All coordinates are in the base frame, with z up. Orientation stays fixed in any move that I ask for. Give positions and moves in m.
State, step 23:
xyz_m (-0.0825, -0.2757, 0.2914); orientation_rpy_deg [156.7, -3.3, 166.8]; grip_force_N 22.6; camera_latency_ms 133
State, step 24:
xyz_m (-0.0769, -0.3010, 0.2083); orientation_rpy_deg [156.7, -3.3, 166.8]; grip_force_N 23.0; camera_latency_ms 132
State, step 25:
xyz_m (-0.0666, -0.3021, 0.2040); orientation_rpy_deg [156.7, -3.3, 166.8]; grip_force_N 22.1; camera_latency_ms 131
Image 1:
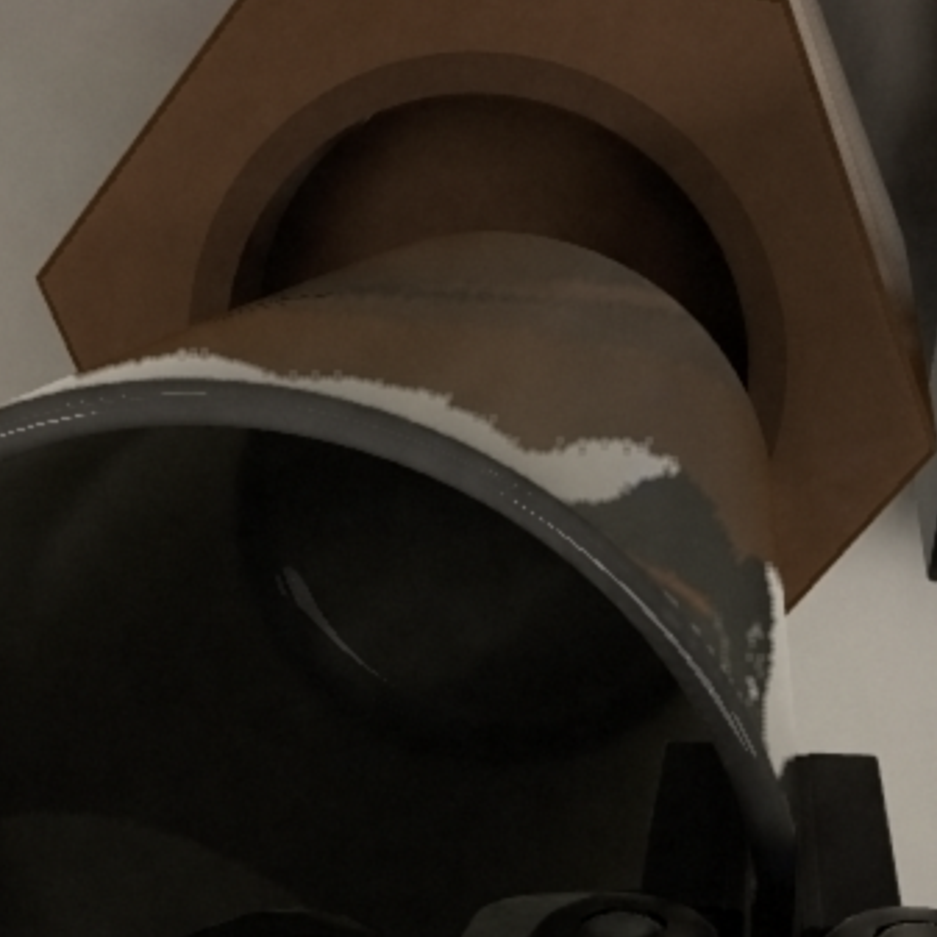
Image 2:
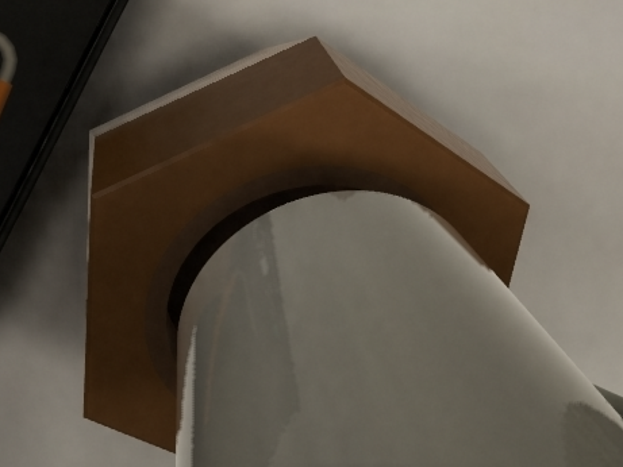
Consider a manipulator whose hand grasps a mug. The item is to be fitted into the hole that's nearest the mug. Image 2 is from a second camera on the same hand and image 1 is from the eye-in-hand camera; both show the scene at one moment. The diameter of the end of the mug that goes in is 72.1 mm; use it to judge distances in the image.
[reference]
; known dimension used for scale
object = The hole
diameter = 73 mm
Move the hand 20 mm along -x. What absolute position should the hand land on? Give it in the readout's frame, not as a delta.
(-0.0866, -0.3021, 0.2040)
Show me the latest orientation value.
[156.7, -3.3, 166.8]
